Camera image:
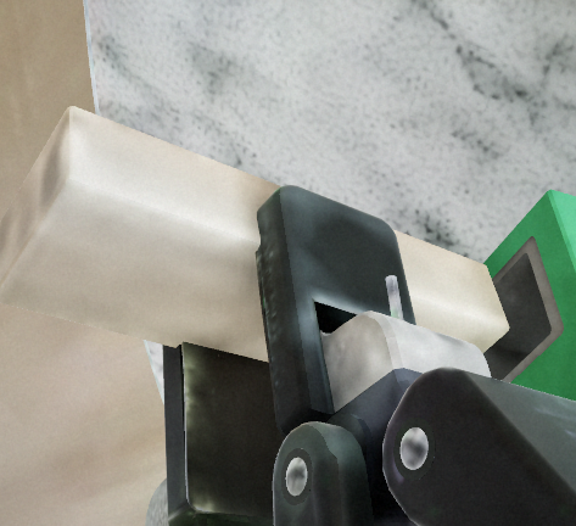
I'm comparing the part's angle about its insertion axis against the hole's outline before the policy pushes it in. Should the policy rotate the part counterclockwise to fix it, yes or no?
No.

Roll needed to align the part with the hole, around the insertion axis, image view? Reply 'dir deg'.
cw 4

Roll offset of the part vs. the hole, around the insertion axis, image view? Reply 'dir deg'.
ccw 4

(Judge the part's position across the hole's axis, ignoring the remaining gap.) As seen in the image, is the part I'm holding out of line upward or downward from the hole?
downward

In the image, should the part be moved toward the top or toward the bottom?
Top

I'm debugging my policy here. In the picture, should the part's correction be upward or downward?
Upward

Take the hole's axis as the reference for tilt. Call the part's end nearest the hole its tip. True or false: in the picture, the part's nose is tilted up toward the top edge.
False

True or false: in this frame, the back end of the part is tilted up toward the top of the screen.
True

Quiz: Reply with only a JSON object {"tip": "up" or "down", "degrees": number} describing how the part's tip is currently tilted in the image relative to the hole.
{"tip": "down", "degrees": 5}

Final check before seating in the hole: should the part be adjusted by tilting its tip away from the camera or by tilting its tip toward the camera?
It should be adjusted by tilting its tip 8° toward the camera.

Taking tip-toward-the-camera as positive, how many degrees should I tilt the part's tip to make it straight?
8 degrees

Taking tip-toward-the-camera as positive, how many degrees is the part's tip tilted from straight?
-8 degrees

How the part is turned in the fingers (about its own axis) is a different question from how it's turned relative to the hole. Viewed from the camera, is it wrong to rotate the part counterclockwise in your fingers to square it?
Yes
